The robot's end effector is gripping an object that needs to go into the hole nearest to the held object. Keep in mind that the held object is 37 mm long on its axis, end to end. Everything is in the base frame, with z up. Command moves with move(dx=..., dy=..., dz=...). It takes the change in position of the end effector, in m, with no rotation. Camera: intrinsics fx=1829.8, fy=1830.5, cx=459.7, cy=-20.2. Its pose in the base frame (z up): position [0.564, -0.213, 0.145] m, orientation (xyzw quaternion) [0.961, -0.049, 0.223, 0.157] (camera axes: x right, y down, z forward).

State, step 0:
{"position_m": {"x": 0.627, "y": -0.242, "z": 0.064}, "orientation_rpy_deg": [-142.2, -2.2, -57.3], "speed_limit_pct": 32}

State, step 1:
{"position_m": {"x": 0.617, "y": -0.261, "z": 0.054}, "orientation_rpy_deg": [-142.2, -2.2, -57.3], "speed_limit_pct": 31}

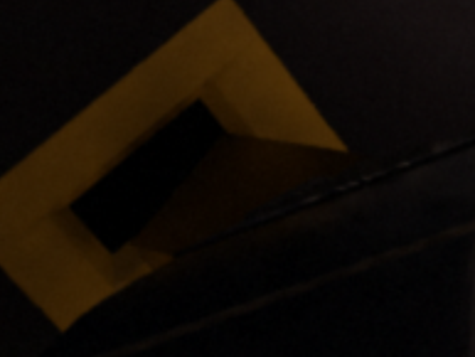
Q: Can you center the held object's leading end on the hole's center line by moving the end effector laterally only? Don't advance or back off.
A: move(dx=-0.001, dy=0.001, dz=0.000)
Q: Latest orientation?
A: [-142.2, -2.2, -57.3]
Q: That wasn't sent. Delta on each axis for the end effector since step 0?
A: {"x": -0.010, "y": -0.019, "z": -0.010}
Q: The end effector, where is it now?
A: {"x": 0.617, "y": -0.261, "z": 0.054}
